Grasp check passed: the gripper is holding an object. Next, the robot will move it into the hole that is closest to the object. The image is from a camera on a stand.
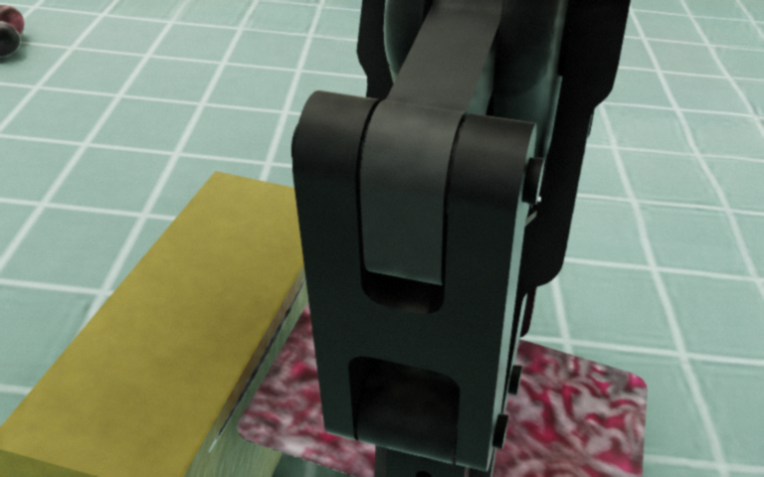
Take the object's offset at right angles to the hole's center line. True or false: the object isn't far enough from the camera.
False
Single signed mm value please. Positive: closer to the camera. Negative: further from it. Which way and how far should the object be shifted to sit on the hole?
3.3
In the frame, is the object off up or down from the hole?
up
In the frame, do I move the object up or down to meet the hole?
down
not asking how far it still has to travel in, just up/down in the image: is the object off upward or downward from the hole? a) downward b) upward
b
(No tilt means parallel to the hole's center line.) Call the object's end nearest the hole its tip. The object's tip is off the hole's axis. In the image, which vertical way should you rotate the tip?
Down
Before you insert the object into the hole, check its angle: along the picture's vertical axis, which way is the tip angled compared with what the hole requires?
Up
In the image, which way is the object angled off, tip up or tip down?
Tip up
